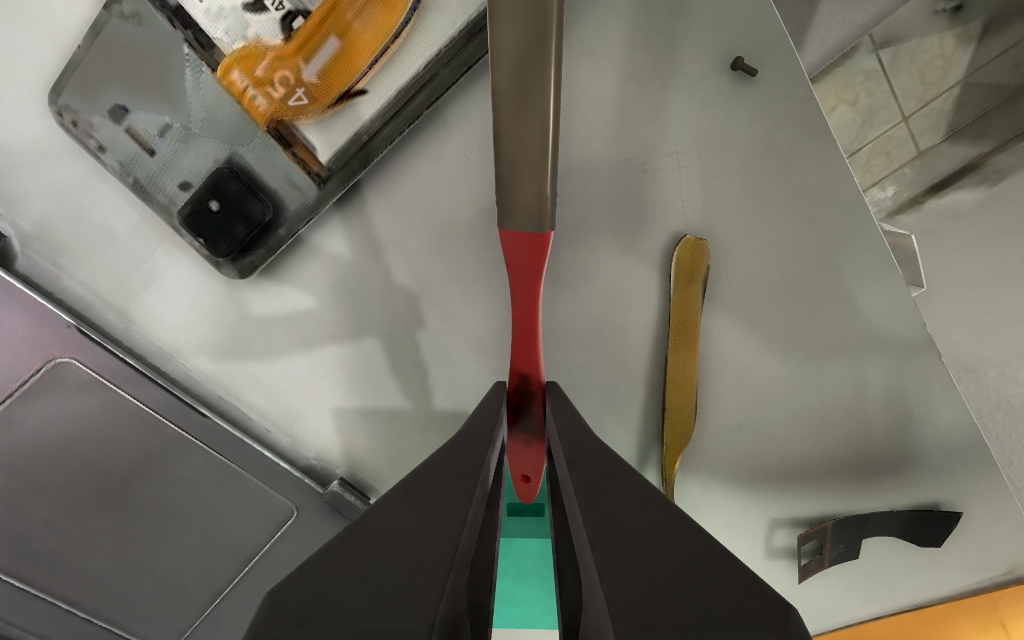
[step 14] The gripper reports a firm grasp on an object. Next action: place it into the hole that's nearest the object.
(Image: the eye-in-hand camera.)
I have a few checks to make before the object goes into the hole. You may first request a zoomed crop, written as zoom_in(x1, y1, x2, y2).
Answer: zoom_in(410, 400, 590, 580)
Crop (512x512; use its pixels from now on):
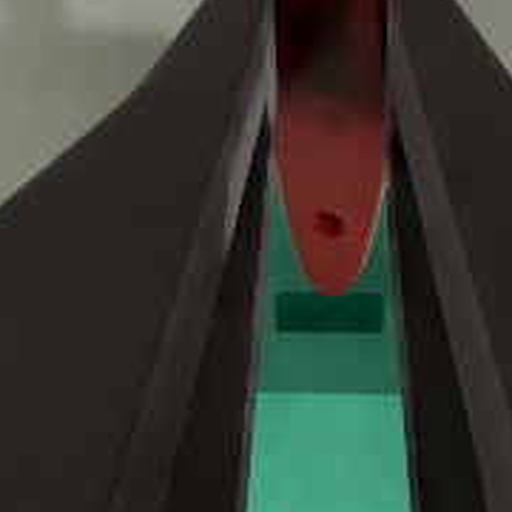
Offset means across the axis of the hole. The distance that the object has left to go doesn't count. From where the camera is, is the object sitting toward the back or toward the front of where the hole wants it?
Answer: back
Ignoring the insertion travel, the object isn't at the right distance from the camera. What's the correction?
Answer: Bring it closer to the camera.
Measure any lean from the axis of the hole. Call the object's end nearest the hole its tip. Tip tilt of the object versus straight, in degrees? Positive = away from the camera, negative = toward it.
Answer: +8°
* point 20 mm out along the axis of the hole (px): [329, 185]
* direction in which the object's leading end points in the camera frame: [0.02, 0.83, 0.55]
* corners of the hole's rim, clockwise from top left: [274, 291], [383, 292], [385, 333], [272, 331]
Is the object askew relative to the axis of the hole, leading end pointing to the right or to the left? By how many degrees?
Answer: 0°
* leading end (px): [332, 280]
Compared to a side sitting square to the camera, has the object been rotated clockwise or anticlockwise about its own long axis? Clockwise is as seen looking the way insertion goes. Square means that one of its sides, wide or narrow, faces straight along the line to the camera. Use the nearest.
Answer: clockwise
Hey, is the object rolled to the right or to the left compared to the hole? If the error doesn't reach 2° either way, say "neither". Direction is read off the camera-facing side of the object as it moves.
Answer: left
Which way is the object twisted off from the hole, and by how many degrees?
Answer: Clockwise, 14°
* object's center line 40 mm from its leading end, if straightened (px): [334, 7]
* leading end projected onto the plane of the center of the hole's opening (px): [332, 296]
